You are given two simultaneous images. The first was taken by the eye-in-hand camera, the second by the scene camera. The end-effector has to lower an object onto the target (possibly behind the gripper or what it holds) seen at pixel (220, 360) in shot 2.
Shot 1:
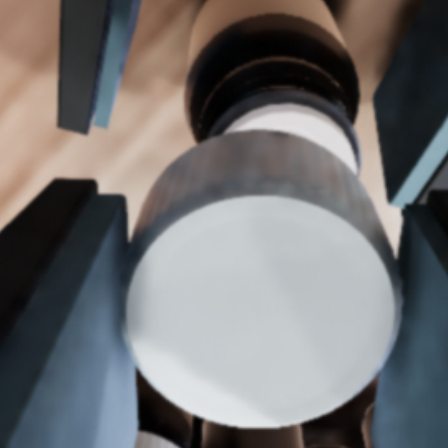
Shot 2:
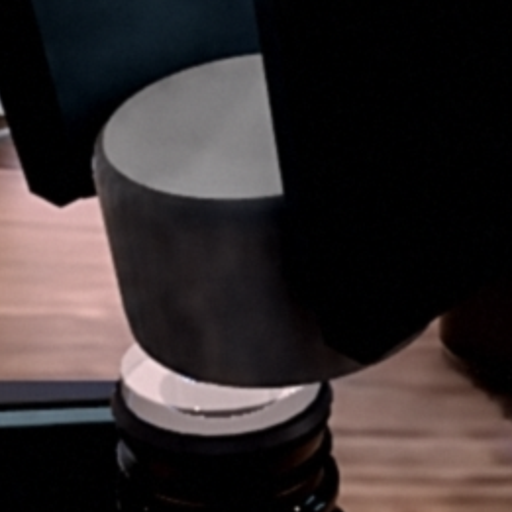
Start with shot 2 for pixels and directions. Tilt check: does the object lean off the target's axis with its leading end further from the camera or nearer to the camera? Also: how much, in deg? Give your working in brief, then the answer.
Leading end at (288, 292)
10 mm back along its center line: (271, 187)
If it were straight, that would be at (284, 180)
The difference has a component of 5.6 px nearer to the camera
At about 4.6 px/mm, that's 5.6 / 4.6 = 1.2 mm
Its tail end leans asin(1.2 / 10) = 7° that way, so its leading end points further from the camera
Answer: 7° further

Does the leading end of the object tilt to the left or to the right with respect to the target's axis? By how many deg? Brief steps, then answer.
Leading end at (288, 292)
10 mm back along its center line: (271, 187)
If it were straight, that would be at (284, 180)
The difference has a component of 12.7 px to the left
At about 12.47 px/mm, that's 12.7 / 12.47 = 1.0 mm
Its tail end leans asin(1.0 / 10) = 6° that way, so its leading end points to the right
Answer: 6° right

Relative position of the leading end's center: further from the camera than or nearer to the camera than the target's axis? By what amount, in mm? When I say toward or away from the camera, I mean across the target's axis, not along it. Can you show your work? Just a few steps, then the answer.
Shot 2: leading end at (288, 292), target at (220, 360)
Shot 1: leading end at (256, 248), target at (283, 182)
Let g be the gap along the axis, d the offset away from shot 2's camera, and s the offset to the right in shot 2
s ≈ 6.0 mm
In shot 2 it looks 5.5 mm out along the axis: 0.88 g + 0.47 d - 0.01 s = 5.5
In shot 1 it looks -4.0 mm across the axis (right is positive): 0.63 d - 0.78 s = -4.0
Solving: g = 5.7 mm, d = 1.1 mm
Answer: 1.1 mm further
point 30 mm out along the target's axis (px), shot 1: (310, 364)
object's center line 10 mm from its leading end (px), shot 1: (258, 290)
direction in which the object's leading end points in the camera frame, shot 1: [0.01, -0.47, 0.88]
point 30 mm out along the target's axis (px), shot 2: (196, 5)
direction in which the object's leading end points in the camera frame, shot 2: [0.05, 0.76, 0.64]
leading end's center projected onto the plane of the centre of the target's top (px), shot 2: (290, 351)
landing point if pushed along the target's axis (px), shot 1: (254, 221)

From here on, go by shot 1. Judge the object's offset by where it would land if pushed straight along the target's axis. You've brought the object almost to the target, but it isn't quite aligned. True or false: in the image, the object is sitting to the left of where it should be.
True

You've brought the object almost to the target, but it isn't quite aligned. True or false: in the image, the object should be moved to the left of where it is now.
False
